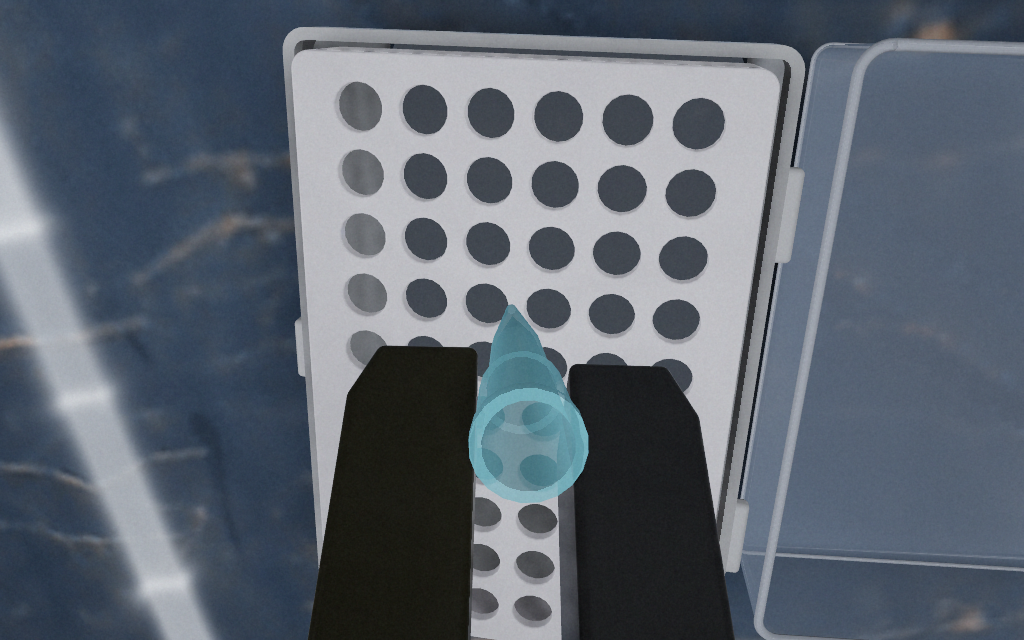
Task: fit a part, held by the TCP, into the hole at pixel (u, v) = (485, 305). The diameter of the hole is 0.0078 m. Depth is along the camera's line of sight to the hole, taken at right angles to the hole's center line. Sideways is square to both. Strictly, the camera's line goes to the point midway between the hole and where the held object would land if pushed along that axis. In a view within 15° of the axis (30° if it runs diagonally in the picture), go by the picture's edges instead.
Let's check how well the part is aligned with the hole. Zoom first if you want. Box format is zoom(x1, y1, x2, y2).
zoom(410, 230, 620, 440)
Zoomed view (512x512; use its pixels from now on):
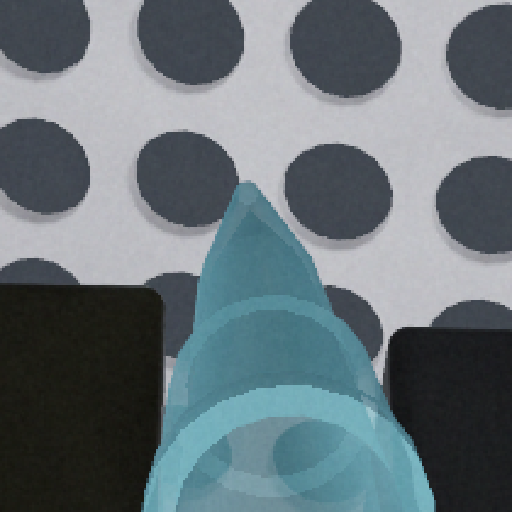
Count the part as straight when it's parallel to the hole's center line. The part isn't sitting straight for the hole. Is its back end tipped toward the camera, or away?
Toward
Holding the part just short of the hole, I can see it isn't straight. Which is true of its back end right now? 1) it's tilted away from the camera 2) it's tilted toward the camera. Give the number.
2
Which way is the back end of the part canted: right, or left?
It's canted right.
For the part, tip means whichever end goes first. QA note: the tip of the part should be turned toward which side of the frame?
Right
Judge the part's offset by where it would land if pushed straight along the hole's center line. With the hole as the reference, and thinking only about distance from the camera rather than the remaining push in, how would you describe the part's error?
Closer to the camera than the target
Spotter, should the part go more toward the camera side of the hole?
No
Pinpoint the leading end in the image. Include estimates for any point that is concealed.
(247, 192)
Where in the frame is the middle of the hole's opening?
(184, 184)
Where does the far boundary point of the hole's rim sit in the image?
(160, 230)
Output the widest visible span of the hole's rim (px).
111
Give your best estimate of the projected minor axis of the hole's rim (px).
102
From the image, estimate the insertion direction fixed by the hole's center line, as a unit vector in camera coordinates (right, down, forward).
[0.16, -0.35, 0.92]
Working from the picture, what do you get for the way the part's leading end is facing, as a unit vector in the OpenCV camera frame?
[-0.02, -0.16, 0.99]
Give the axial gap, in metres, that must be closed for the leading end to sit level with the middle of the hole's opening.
0.0028 m
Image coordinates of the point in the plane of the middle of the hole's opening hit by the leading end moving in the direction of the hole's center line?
(253, 178)
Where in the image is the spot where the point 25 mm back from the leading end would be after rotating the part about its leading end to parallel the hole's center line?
(174, 345)
